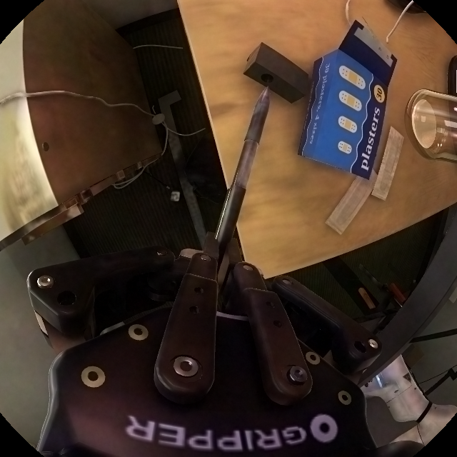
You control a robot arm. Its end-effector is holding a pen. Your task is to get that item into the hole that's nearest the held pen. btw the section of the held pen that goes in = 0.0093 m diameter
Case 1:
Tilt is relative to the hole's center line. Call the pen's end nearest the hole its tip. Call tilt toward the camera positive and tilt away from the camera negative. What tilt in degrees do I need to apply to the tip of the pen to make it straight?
-4°

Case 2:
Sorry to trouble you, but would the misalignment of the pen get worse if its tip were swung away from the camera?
No

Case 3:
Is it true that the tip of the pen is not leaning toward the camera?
No

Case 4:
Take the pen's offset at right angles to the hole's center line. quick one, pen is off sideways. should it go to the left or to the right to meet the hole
to the left

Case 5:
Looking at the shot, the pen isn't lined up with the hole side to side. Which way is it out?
Right

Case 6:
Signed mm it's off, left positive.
-2.2 mm
